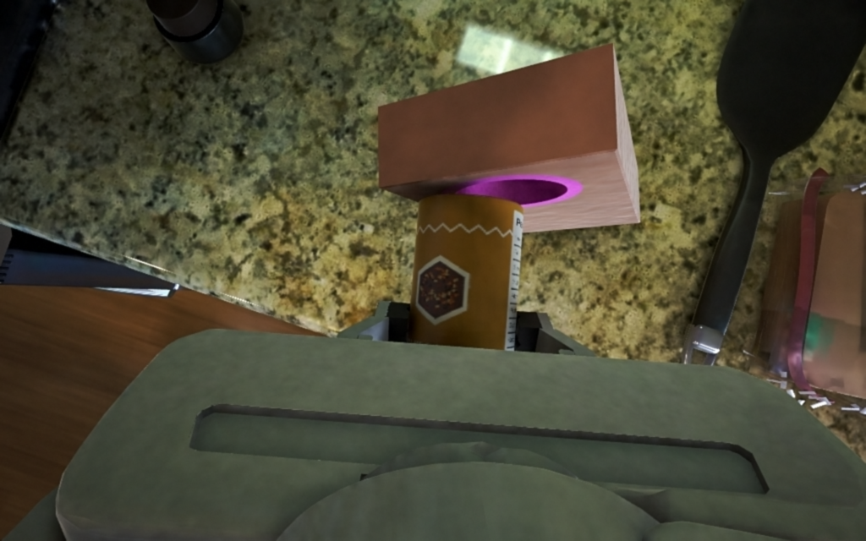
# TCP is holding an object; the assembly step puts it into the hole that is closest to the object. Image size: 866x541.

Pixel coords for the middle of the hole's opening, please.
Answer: (509, 194)

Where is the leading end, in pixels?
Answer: (470, 206)

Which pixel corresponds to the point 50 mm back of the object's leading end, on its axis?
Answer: (462, 314)

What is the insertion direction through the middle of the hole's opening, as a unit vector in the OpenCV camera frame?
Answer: [-0.02, -1.00, 0.06]

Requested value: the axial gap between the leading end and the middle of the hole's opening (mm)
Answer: 6.0 mm

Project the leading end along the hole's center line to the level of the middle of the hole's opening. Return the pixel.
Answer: (470, 193)

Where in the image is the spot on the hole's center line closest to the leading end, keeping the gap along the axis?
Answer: (509, 207)

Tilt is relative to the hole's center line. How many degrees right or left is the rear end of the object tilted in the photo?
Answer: 5° left.

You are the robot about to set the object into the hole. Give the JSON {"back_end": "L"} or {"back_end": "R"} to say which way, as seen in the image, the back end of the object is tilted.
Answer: {"back_end": "L"}

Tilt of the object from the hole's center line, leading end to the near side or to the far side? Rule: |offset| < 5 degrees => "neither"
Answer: neither

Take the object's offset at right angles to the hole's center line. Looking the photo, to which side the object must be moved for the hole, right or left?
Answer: Right

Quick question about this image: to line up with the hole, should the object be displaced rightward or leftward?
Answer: It should be displaced rightward.
